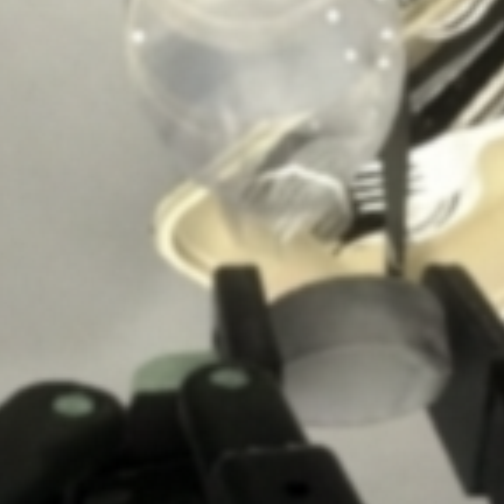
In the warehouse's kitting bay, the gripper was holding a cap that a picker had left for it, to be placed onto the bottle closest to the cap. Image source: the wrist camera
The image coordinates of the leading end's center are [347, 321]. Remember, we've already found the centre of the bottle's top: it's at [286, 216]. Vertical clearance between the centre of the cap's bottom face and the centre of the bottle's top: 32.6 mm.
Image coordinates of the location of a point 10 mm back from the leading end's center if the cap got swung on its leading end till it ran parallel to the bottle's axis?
[354, 372]
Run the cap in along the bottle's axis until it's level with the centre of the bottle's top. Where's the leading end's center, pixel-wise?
[325, 178]
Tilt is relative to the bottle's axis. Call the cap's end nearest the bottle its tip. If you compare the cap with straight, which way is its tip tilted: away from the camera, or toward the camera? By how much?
Toward the camera, 11 degrees
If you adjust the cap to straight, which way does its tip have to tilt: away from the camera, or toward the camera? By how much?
Away from the camera, 11 degrees
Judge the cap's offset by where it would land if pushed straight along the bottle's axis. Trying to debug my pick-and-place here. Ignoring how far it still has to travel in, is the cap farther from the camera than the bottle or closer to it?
Closer
